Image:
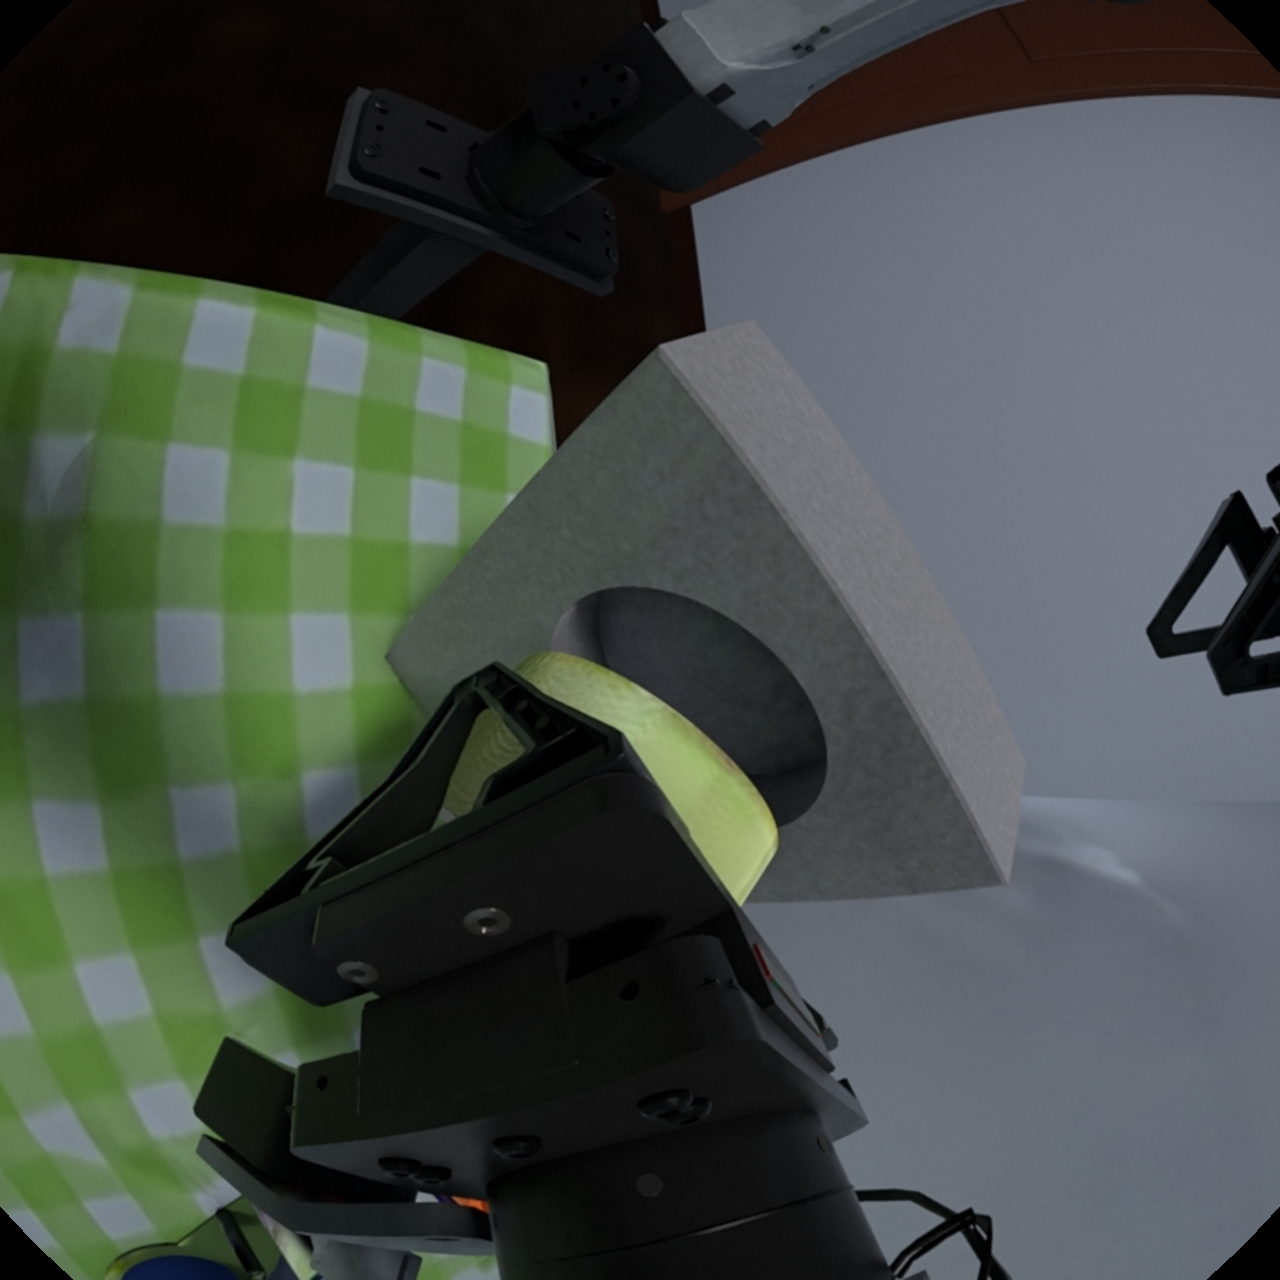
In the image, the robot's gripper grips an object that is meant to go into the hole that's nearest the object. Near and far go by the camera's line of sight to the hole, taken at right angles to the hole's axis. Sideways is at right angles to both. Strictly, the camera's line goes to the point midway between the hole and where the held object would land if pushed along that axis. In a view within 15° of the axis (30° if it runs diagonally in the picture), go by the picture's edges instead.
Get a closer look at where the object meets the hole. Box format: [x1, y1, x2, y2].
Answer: [280, 410, 850, 980]
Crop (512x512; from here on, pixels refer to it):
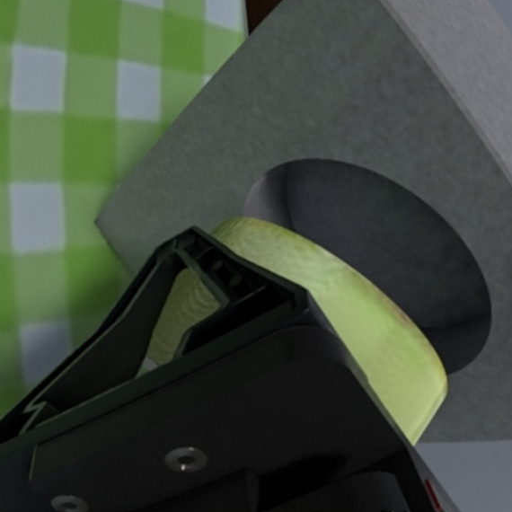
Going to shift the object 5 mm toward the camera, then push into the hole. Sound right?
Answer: No. Swing the object's back end 13 degrees toward the camera, pivoting on its leading end. Then make that move, and push it straight in.
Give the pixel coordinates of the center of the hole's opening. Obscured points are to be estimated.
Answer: (355, 283)
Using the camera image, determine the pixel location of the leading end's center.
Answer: (323, 321)
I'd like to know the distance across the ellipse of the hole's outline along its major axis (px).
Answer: 281 px
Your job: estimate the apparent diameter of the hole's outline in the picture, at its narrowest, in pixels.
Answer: 176 px
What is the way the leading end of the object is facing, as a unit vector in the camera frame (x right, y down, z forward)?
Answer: [0.58, -0.66, 0.48]
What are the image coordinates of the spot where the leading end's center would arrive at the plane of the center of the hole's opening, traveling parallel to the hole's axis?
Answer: (347, 289)
